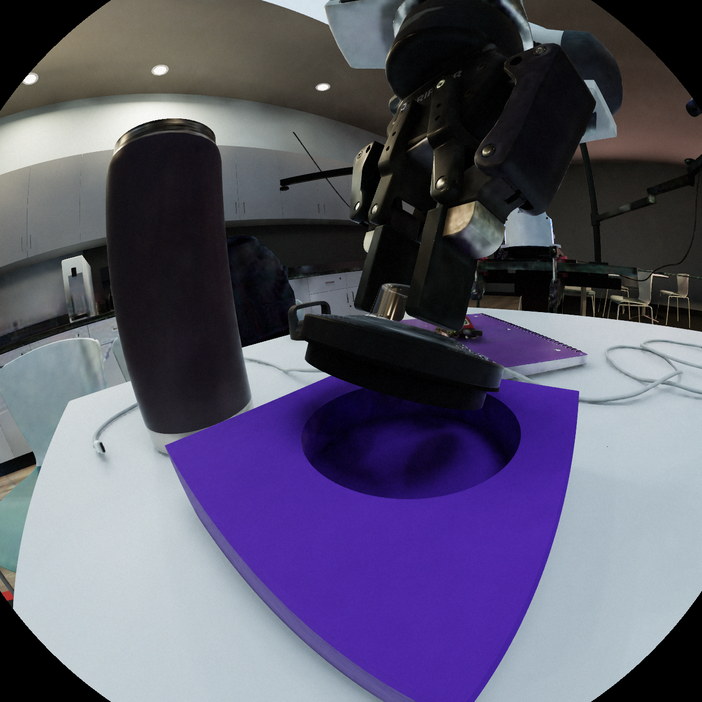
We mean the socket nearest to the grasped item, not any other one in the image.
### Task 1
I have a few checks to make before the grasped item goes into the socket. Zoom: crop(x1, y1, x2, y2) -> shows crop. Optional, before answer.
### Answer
crop(190, 260, 620, 690)
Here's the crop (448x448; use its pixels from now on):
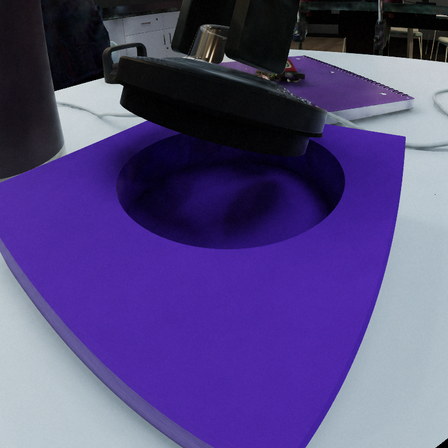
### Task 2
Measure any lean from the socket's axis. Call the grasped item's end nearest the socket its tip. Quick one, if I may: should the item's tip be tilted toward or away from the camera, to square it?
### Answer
Away
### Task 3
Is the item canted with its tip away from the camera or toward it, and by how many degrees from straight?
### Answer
Tip toward the camera, 14°
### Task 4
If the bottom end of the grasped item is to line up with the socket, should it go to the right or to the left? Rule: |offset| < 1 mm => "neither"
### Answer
Right
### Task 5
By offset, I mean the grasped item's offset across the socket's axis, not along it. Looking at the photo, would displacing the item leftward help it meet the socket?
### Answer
No
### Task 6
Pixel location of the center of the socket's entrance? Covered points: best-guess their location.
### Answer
(230, 168)
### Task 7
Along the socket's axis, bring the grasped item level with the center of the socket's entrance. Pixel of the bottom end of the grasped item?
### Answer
(215, 159)
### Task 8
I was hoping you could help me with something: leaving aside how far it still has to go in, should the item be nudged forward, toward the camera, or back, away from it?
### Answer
forward
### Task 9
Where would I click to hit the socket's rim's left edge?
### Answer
(120, 170)
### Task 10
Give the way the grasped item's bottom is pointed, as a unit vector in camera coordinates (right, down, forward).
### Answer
[-0.25, 0.97, 0.08]
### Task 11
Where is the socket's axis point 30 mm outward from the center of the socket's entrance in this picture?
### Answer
(227, 87)
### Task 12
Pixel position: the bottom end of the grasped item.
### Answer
(213, 124)
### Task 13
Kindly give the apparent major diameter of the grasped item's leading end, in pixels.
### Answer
192
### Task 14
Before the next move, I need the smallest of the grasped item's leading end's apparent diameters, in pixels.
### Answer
27
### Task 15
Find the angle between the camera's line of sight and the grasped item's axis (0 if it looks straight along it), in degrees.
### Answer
82
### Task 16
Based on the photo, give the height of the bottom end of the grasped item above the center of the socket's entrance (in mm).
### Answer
14.6
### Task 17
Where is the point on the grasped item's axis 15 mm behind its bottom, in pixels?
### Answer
(224, 84)
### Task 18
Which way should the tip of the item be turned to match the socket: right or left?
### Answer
Right
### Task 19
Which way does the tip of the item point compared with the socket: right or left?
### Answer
Left
